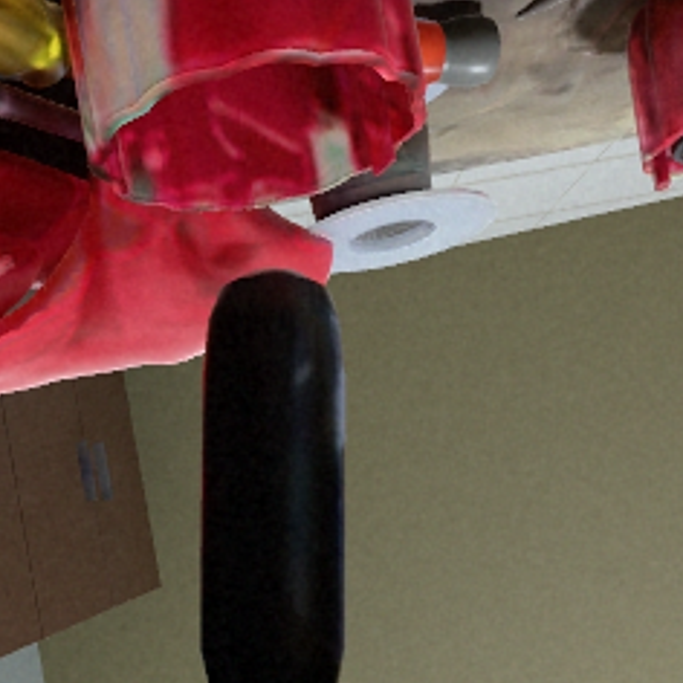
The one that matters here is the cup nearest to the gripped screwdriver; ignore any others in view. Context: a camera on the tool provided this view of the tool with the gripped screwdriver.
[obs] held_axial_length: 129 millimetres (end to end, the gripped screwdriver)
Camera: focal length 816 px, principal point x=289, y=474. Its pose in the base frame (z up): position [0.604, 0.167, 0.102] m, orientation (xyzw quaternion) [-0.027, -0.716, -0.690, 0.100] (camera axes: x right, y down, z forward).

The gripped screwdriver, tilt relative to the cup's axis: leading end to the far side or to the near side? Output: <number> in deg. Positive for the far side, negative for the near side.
6

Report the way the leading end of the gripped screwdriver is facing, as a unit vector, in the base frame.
[-0.18, 0.08, -0.98]

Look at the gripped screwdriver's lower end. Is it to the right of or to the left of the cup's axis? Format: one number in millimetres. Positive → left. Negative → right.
1.8

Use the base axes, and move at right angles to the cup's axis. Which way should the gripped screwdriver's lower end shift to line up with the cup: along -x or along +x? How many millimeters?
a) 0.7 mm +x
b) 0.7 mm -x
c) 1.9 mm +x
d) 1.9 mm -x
d

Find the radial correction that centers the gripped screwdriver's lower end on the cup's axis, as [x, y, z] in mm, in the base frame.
[-1.9, 0.2, 0.0]

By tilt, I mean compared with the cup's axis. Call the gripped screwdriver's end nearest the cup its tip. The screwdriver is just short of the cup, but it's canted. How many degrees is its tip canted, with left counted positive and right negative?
-10°

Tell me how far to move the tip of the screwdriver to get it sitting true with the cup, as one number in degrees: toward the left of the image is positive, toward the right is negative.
10°

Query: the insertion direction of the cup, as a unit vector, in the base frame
[0.00, 0.00, -1.00]

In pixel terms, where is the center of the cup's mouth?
x=262, y=147

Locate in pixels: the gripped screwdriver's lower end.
x=274, y=279

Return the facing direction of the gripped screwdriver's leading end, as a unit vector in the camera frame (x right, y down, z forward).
[0.00, -0.99, 0.12]

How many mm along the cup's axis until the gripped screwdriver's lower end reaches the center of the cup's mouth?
20.0 mm

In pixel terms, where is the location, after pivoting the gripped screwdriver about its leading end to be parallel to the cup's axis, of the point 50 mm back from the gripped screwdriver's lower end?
x=335, y=612

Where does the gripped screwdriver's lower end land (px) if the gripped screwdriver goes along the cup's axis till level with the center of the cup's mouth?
x=250, y=148

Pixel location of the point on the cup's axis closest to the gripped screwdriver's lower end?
x=286, y=277
